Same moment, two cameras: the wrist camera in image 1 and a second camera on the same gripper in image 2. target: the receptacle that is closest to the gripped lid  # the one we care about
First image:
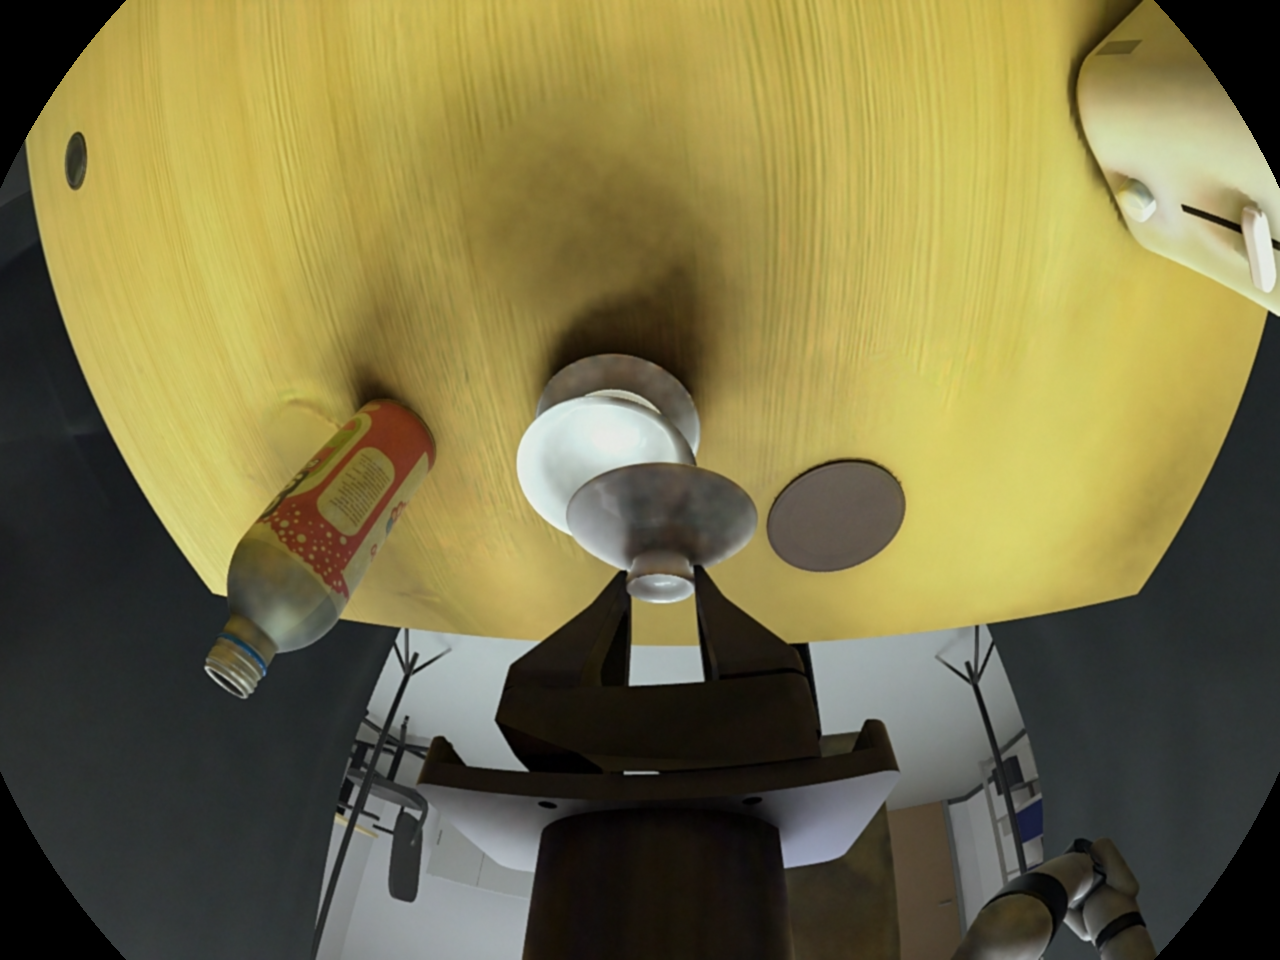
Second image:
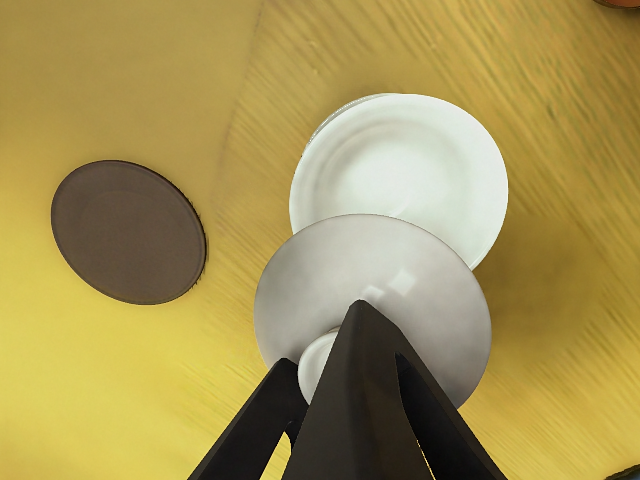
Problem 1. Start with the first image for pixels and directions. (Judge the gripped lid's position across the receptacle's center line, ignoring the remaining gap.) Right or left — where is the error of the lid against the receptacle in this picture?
Right
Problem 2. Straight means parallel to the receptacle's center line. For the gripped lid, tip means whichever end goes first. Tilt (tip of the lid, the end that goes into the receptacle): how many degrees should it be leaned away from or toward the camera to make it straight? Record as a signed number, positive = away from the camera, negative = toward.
14.4°
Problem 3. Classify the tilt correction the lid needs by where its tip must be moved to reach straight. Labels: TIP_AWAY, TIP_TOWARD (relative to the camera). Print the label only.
TIP_AWAY
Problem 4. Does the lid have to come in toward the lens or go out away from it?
out
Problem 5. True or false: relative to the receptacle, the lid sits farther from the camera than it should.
False
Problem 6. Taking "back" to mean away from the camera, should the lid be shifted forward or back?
back
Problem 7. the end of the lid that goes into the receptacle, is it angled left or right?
left
